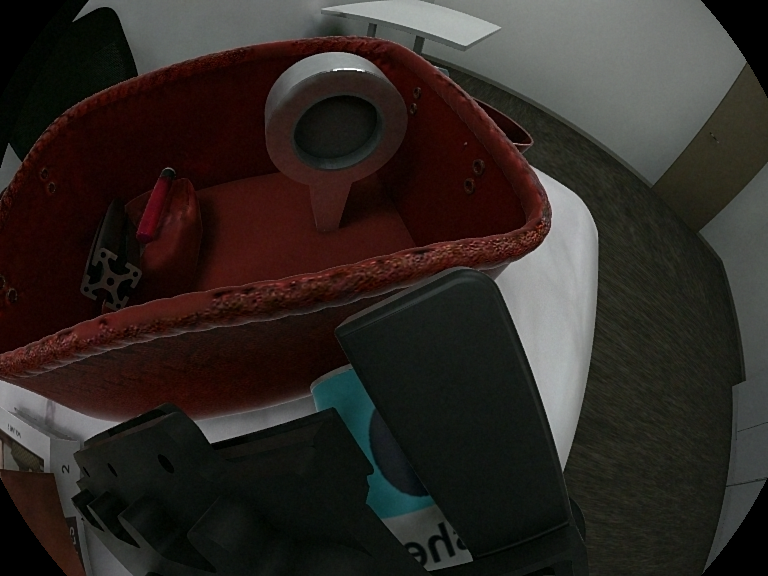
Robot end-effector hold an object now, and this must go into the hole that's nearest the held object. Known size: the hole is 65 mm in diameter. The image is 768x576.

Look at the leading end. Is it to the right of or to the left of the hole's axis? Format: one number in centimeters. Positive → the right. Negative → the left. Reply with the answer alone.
-2.5
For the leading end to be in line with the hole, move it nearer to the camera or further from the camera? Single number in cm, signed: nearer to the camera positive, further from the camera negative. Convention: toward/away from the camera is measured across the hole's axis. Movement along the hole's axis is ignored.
2.0
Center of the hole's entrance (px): x=339, y=134
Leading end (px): x=371, y=373
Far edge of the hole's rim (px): x=347, y=166
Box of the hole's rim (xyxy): [294, 95, 382, 168]
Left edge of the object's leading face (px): x=313, y=390
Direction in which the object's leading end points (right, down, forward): [-0.30, -0.84, 0.45]
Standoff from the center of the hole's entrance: 15.8 cm
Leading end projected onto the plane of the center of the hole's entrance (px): x=313, y=165
